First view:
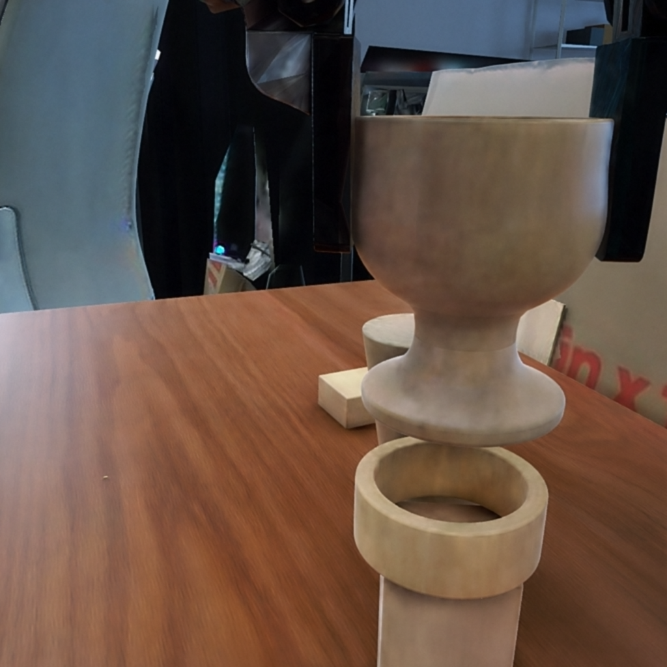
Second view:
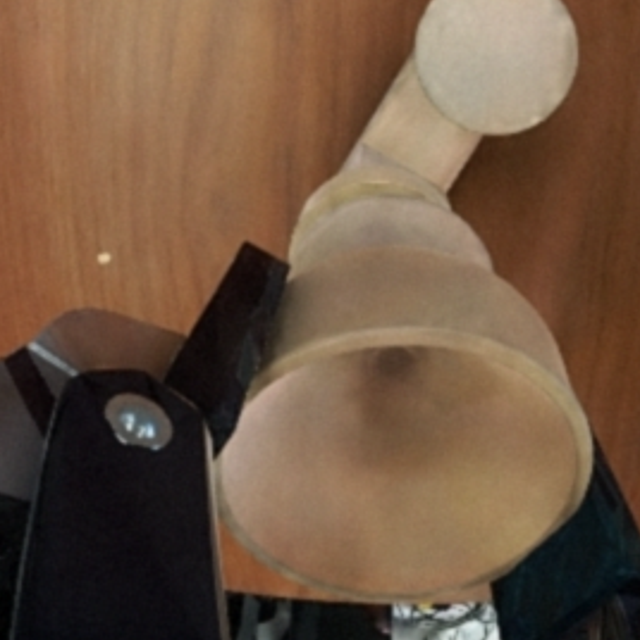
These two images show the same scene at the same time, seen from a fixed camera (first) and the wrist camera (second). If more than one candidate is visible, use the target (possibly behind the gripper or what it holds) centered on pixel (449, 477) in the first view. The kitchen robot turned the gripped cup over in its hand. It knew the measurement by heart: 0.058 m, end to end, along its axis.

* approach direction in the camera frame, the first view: [-0.01, 0.95, 0.32]
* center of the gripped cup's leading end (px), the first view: (459, 403)
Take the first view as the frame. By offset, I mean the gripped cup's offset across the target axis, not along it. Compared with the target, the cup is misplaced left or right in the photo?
Right
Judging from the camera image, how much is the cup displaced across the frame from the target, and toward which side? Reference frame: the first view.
0.8 mm toward the right
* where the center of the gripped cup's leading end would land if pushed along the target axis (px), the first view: (454, 470)
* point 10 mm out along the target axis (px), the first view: (453, 435)
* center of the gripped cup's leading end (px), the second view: (390, 290)
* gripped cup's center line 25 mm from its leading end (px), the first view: (467, 288)
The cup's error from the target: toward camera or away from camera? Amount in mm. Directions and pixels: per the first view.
Away from camera, 3.2 mm.
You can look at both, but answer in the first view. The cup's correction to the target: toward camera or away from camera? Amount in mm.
Toward camera, 3.2 mm.
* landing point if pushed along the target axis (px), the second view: (388, 259)
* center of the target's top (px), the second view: (376, 267)
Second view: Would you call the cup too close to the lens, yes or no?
Yes
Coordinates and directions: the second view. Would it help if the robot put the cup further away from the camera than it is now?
Yes
